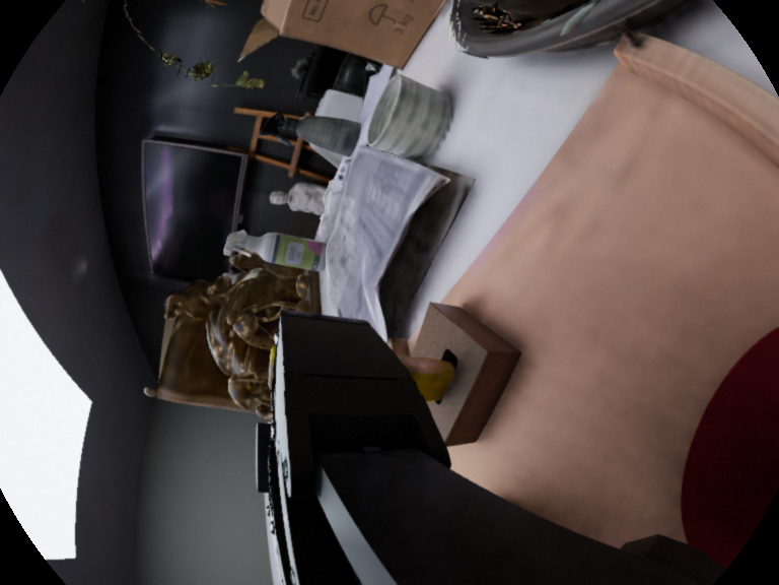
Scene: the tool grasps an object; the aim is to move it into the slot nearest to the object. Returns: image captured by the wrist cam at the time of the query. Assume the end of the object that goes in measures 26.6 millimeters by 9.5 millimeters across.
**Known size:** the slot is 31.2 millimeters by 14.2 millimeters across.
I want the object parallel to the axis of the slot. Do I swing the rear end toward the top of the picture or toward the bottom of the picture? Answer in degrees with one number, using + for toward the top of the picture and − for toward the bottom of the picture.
0.5
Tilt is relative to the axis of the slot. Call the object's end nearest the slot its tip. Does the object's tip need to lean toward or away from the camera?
It needs to lean away from the camera.
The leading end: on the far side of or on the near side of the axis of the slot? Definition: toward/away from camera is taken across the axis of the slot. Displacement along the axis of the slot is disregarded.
Near side
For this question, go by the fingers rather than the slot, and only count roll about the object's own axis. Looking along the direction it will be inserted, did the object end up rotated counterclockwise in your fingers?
No
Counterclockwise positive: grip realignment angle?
+14.4°
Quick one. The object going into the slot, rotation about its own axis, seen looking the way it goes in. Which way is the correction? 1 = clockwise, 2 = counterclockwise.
2
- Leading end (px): x=446, y=381
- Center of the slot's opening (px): x=442, y=377
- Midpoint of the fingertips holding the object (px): x=296, y=370
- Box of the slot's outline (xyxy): [428, 346, 459, 406]
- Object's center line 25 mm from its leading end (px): x=404, y=381
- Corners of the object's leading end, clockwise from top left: x=450, y=360, x=457, y=370, x=442, y=401, x=436, y=390
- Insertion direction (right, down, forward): [0.90, 0.16, 0.40]
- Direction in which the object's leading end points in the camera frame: [0.93, 0.13, 0.35]
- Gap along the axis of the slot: 0.8 mm
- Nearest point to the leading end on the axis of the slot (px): x=441, y=377
